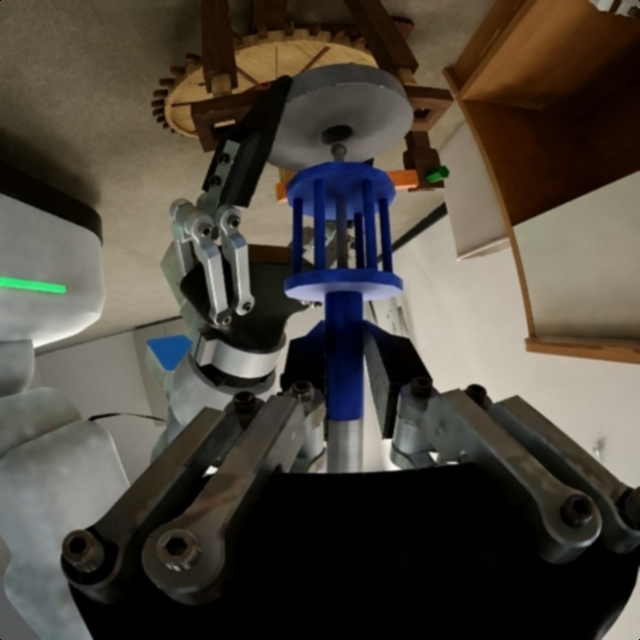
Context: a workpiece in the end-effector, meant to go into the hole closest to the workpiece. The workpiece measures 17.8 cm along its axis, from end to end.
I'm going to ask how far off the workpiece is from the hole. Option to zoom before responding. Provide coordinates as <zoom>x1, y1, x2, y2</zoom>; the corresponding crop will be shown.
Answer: <zoom>290, 90, 400, 200</zoom>
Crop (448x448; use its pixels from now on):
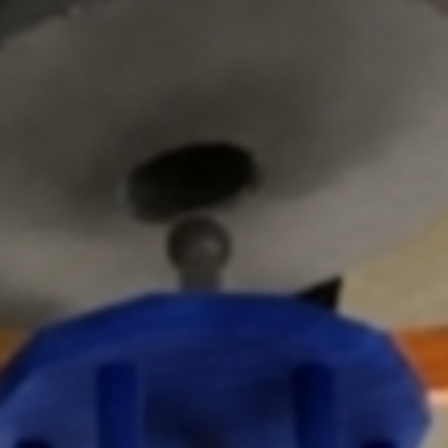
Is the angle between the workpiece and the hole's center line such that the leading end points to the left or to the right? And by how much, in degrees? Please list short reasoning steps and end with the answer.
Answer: Leading end at (197, 221)
20 mm back along its center line: (203, 355)
If it were straight, that would be at (237, 360)
The difference has a component of 30.8 px to the left
At about 8.58 px/mm, that's 30.8 / 8.58 = 3.6 mm
Its back end leans asin(3.6 / 20) = 10° that way, so its leading end points to the right
=> 10° right
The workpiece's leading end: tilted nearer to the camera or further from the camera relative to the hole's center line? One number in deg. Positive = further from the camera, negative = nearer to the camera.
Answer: 7
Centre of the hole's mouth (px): (191, 185)
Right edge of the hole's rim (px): (260, 168)
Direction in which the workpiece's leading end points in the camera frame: [-0.01, -1.00, 0.08]
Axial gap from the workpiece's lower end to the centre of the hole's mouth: 5.4 mm
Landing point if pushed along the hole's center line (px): (187, 187)
